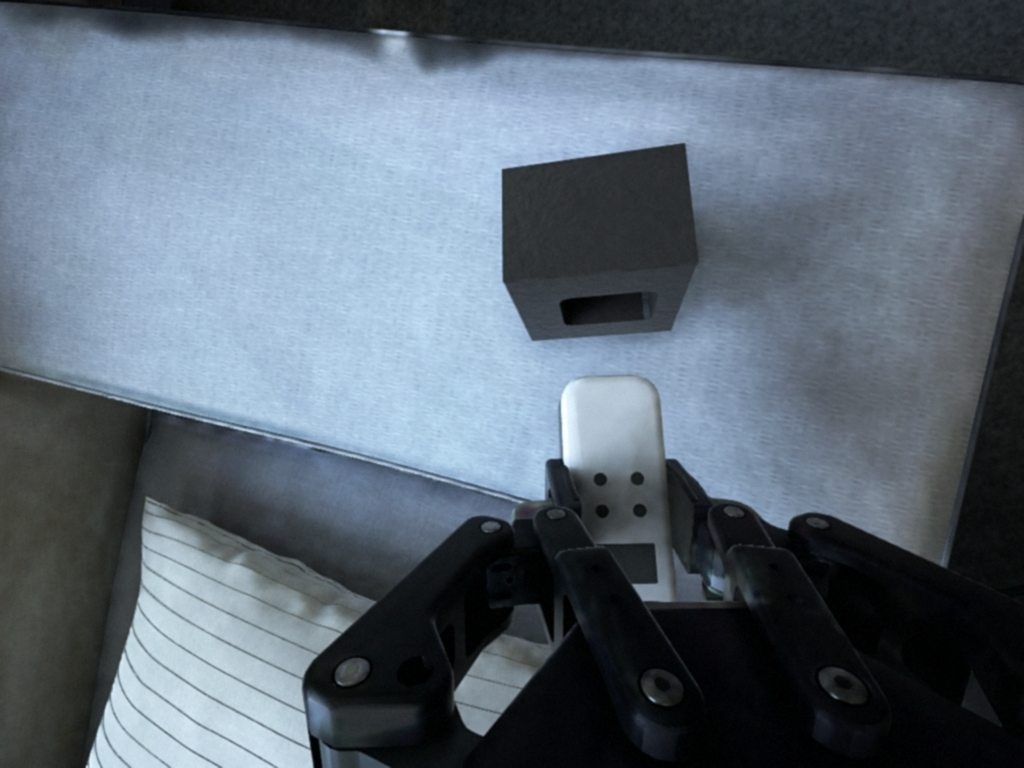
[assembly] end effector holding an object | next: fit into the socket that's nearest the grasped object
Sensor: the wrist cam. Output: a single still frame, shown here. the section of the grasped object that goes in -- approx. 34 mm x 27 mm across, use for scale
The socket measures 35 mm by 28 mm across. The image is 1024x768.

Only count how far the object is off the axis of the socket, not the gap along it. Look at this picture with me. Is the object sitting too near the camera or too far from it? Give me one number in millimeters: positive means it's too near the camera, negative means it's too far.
-1.5 mm
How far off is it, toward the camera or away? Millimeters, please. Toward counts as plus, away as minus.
-1.5 mm
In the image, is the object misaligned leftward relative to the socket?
Yes
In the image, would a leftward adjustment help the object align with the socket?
No
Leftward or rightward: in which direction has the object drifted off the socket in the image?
Leftward
